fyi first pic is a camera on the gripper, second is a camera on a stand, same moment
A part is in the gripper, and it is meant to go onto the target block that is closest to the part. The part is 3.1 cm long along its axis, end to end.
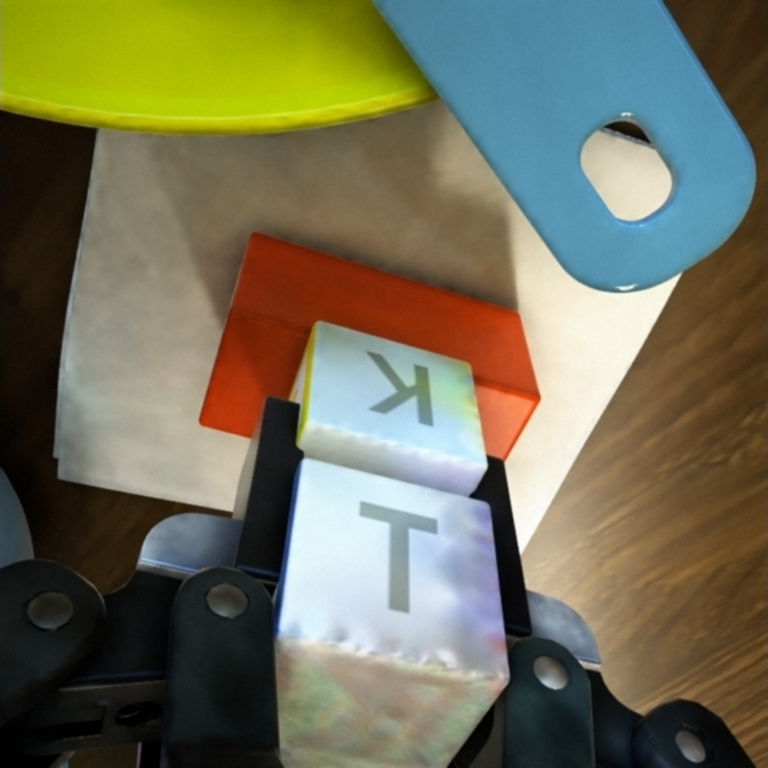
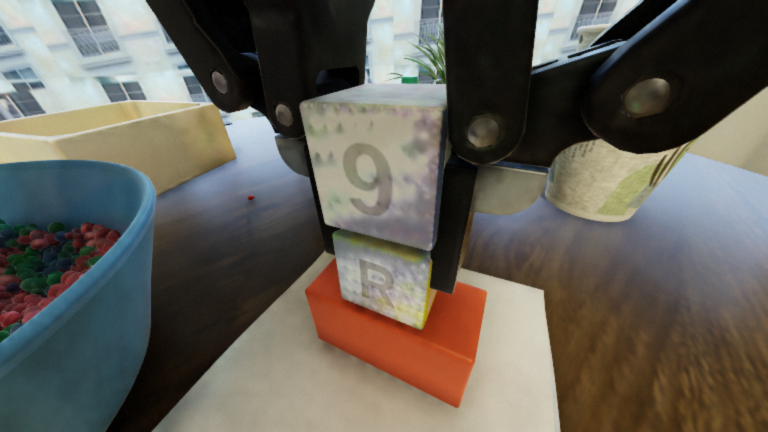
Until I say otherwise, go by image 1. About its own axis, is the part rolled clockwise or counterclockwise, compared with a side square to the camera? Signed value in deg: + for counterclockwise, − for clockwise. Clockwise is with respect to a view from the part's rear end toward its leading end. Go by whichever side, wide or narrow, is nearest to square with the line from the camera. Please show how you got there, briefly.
Across its leading end, its midline runs from (276, 520) to (455, 563)
Square to the camera, that would run from (273, 539) to (461, 545)
So it's rolled about 16° clockwise
Final answer: -16

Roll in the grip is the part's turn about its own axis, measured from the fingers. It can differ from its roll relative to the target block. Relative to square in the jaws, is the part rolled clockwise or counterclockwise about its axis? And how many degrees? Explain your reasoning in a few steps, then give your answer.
Across its leading end, its midline runs from (276, 520) to (455, 563)
Square in the fingers, that would run from (276, 519) to (455, 563)
So it's rolled about 0°
Final answer: 0 deg

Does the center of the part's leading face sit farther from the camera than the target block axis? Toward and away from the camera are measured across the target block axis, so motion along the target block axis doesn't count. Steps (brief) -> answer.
Image 1: leading end at (368, 542), target block at (370, 509)
Image 2: leading end at (396, 208), target block at (397, 218)
Let g be the gap along the axis, d the offset away from image 1's camera, and s the offset to the right in image 1
s ≈ -0.3 mm
In image 1 it looks 5.0 mm out along the axis: 0.71 g + 0.7 d = 5.0
In image 2 it looks 2.7 mm out along the axis: 0.82 g - 0.56 d - 0.05 s = 2.7
Solving: g = 4.8 mm, d = 2.3 mm
Final answer: Yes
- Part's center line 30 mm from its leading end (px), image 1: (361, 717)
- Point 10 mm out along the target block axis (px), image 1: (369, 557)
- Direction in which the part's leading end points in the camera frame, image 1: [0.01, -0.60, 0.80]
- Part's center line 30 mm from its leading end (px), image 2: (394, 95)
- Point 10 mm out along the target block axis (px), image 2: (397, 189)
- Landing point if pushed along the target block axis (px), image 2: (396, 222)
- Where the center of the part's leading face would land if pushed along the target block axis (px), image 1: (368, 519)

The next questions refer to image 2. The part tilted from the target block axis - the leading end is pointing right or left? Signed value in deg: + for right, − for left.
1
